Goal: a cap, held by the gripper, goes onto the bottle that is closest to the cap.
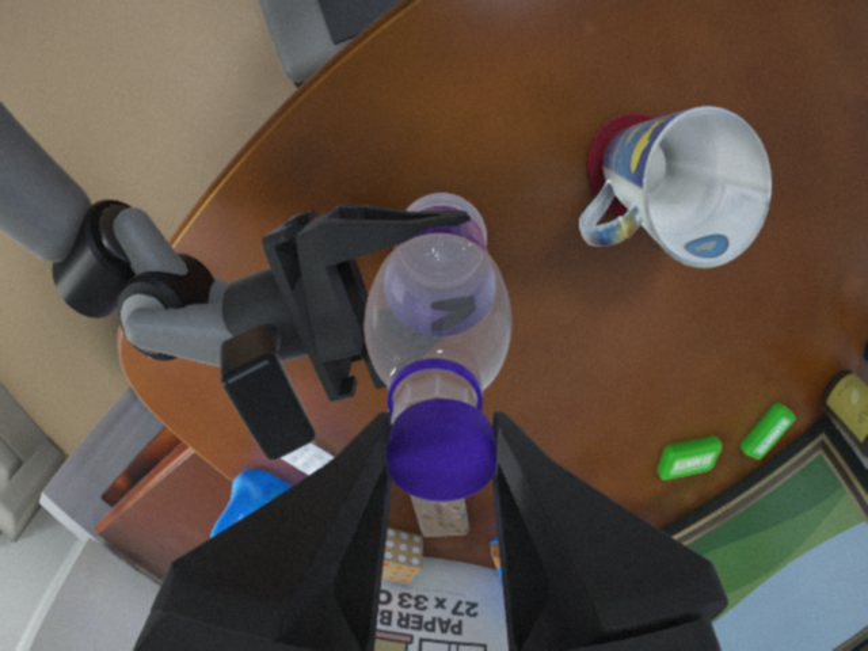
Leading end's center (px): [441, 440]
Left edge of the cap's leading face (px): [389, 438]
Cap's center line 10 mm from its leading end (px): [441, 464]
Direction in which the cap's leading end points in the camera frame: [0.01, -0.43, 0.90]
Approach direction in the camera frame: [0.03, -0.47, 0.88]
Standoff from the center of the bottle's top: 2.6 mm
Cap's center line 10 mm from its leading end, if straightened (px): [441, 465]
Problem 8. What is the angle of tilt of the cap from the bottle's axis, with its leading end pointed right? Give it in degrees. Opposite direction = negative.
-1
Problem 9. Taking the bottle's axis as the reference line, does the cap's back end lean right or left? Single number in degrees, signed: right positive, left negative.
1
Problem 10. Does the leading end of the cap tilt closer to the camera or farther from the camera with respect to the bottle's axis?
Farther
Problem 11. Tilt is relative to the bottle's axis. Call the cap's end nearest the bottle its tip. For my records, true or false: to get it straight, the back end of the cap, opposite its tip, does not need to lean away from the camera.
False
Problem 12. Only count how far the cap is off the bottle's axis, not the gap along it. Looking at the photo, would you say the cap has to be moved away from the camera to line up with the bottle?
No
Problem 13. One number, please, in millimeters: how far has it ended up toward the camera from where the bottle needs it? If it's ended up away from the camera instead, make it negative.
-2.7 mm
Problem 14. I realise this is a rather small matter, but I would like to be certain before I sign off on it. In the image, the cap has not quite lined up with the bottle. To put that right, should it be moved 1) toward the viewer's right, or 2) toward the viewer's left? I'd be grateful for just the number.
2
